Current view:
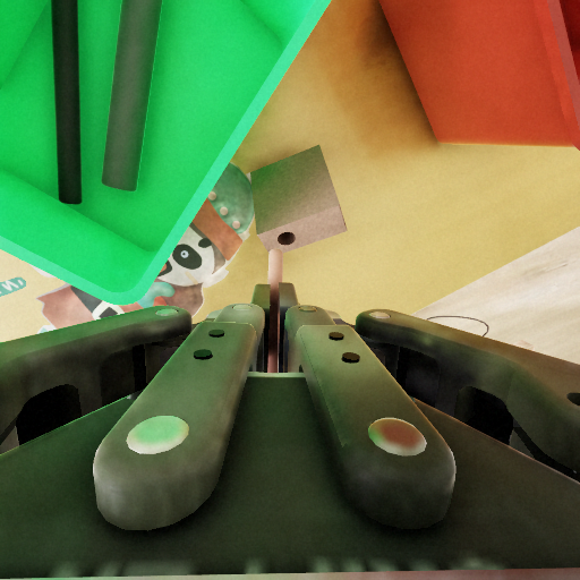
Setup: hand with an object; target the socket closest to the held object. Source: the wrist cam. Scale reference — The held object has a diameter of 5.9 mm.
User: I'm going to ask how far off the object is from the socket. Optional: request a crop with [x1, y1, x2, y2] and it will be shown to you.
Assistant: [220, 190, 340, 310]
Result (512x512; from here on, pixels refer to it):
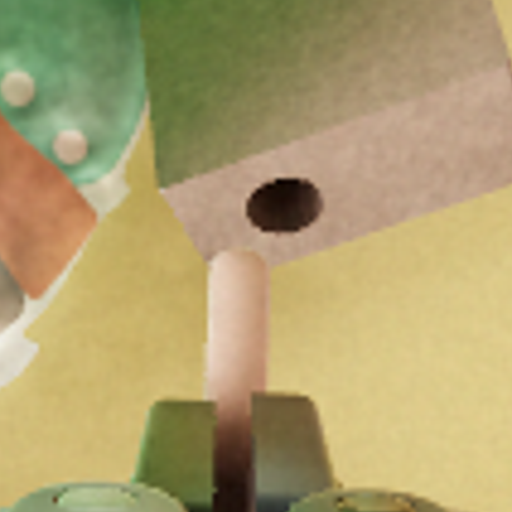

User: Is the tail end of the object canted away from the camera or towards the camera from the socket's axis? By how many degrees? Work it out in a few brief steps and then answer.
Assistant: If it were straight, the object would be seen about 47° from end-on
It's seen about 59° from end-on
Its tail end leans 59 - 47 = 12° away from the camera, so its leading end points towards the camera
Answer: away, 12°

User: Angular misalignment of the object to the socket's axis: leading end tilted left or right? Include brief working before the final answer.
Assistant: Leading end at (241, 255)
20 mm back along its center line: (234, 442)
If it were straight, that would be at (264, 417)
The difference has a component of 35.1 px left
At about 10.96 px/mm, that's 35.1 / 10.96 = 3.2 mm
Its tail end leans asin(3.2 / 20) = 9° that way, so its leading end points right
Answer: right

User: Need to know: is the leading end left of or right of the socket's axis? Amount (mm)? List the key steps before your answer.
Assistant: Leading end at (241, 255), socket at (285, 206)
Gap along the axis ≈ 6.0 mm
Pushed straight in, it lands at (234, 212)
Its miss has a component of 50.5 px left
Scale that way ≈ 9.93 px/mm
Offset = 50.5 / 9.93 = 5.1 mm
Answer: left, 5.1 mm
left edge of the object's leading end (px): (211, 256)
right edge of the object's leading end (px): (270, 254)
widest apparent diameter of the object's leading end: 59 px
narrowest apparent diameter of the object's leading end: 30 px
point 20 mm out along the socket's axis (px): (312, 359)
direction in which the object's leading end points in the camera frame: [0.01, -0.91, 0.41]
